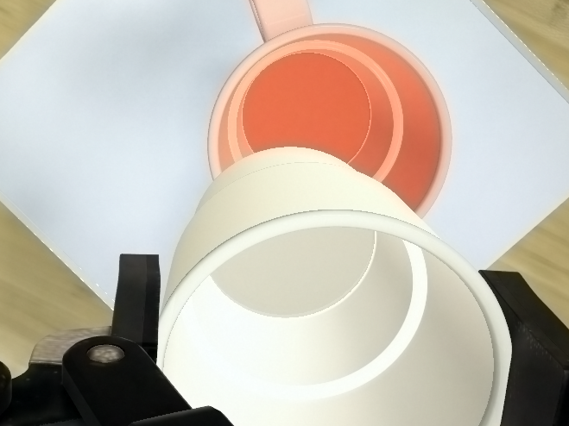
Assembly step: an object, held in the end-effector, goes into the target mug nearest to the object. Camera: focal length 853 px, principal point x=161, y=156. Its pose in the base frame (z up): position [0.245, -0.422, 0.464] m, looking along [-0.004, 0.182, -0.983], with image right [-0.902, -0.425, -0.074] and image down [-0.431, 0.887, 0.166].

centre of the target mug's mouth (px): x=328, y=145
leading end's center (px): x=286, y=236
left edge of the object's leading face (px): x=191, y=236
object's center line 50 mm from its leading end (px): x=315, y=337
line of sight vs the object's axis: 23°
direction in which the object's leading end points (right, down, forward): [0.03, -0.29, 0.96]
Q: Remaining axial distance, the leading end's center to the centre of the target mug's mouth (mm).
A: Can't tell exactly from nearly end-on: about 11 to 35 mm. A look from the side would help.
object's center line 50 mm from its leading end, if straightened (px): x=305, y=305
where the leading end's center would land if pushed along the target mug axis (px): x=282, y=222
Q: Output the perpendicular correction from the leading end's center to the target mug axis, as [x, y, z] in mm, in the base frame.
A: [-1.5, -23.2, 0.0]
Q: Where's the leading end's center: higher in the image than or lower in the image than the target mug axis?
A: lower
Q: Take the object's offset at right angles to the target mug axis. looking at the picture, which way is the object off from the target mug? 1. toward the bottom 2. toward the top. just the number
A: 1
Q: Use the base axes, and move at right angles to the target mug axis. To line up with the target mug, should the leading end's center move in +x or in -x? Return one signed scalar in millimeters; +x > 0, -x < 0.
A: -2
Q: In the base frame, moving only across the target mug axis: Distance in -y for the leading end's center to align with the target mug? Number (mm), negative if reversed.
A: +23
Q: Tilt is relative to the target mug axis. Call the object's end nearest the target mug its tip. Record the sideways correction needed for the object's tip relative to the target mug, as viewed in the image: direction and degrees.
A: Right, 2°
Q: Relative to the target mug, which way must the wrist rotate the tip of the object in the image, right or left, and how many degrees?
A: Right, 2 degrees
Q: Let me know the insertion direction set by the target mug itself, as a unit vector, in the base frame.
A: [0.00, 0.00, -1.00]
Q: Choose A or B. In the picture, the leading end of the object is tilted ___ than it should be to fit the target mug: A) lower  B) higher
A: B
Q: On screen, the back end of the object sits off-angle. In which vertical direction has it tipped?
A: Down
